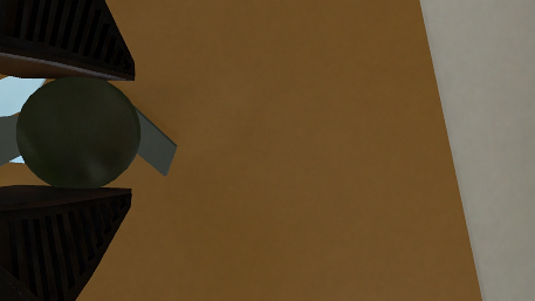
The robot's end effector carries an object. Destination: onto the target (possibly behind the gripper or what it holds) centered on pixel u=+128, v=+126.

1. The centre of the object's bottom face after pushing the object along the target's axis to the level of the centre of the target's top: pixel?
[125, 117]
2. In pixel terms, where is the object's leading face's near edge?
[137, 112]
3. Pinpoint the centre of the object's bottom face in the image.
[83, 131]
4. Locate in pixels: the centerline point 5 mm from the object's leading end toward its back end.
[78, 133]
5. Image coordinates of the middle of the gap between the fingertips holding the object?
[75, 133]
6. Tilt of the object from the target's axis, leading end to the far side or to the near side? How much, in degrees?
9° to the far side
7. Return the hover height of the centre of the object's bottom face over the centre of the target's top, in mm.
30.2
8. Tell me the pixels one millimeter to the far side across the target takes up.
3.7
